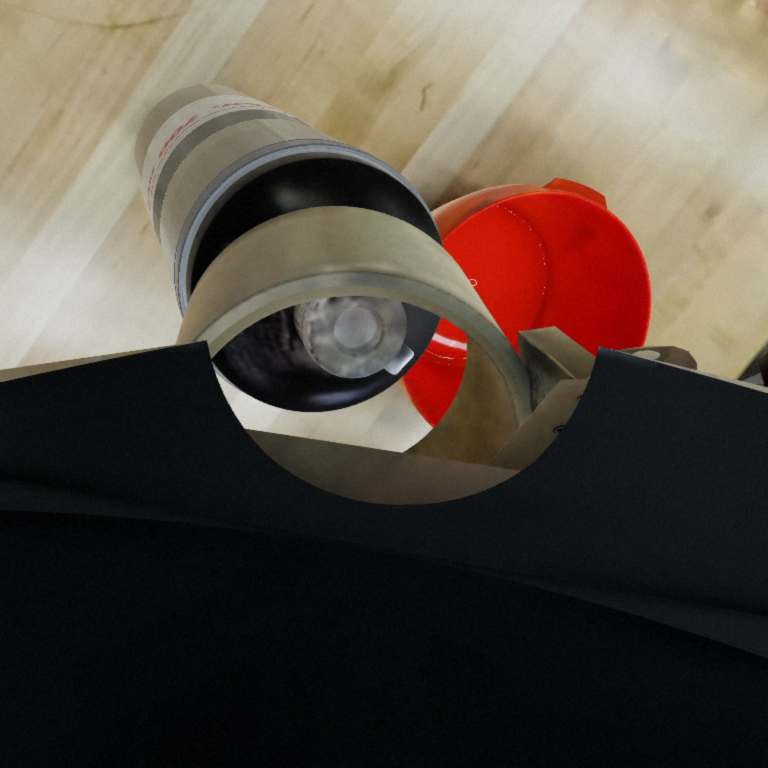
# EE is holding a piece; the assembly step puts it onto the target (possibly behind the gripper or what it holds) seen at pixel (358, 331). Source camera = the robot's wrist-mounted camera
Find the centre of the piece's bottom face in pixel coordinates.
(335, 355)

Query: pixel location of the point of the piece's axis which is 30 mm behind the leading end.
(345, 417)

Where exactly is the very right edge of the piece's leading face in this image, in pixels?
(484, 349)

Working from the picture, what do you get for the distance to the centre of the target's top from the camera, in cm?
19.6 cm

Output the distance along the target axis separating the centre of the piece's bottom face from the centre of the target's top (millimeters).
10.9 mm

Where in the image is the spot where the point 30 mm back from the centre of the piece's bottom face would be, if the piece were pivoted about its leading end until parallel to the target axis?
(376, 412)

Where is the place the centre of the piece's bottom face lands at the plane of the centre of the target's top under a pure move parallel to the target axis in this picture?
(323, 338)

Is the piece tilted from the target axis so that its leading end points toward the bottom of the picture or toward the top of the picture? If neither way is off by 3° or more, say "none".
none

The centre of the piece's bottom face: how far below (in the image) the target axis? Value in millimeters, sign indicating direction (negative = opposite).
0.8

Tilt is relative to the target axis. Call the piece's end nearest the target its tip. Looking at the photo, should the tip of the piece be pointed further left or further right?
It should be pointed further left.

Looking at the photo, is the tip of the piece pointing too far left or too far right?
It's pointing too far right.
